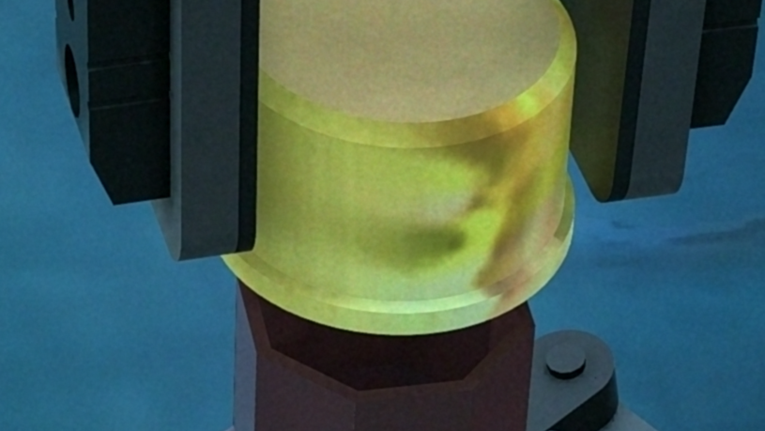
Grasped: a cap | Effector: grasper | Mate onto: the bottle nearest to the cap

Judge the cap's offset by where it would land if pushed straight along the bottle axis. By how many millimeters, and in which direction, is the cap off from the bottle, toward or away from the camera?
1.7 mm away from the camera
